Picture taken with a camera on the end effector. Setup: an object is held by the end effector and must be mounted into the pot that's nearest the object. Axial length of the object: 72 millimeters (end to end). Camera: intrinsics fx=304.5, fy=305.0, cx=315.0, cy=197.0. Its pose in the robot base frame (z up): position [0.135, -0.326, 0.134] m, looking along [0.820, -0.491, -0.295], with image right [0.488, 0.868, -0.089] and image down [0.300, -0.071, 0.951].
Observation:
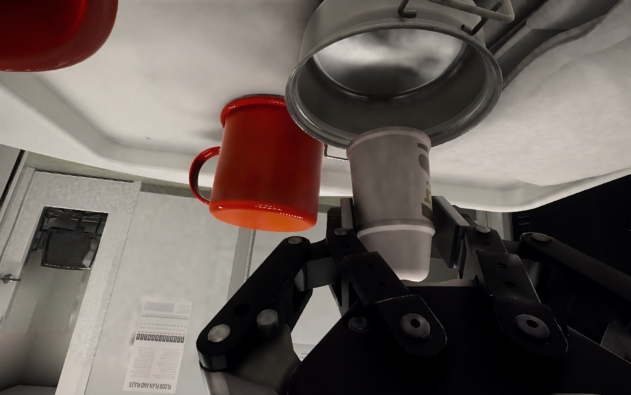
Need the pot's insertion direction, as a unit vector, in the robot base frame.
[0.00, 0.00, -1.00]
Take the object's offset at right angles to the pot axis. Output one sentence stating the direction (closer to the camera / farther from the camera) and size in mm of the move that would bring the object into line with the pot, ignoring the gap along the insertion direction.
Move it 25.5 mm closer to the camera.
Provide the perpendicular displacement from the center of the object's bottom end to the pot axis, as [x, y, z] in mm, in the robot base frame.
[-24.8, 6.2, 0.0]
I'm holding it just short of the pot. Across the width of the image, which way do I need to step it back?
To the left.
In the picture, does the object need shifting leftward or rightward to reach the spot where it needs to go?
It needs shifting leftward.
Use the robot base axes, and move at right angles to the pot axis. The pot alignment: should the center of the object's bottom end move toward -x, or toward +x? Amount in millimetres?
-x, 24.8 mm
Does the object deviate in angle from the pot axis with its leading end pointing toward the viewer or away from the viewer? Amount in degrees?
away, 2°
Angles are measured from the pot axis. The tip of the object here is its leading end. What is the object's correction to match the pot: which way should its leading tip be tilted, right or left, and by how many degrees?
Right, 5 degrees
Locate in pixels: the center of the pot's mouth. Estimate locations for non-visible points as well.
(384, 109)
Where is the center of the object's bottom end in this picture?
(387, 148)
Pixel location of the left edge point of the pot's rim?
(291, 113)
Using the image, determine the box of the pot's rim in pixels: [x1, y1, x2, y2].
[288, 30, 497, 152]
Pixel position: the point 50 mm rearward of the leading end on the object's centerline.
(394, 236)
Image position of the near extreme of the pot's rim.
(386, 30)
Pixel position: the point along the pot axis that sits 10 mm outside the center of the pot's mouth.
(384, 127)
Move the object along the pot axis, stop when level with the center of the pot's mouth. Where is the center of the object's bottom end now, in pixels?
(387, 135)
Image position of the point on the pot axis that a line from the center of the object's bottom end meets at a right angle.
(384, 124)
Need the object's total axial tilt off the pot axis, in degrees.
5°
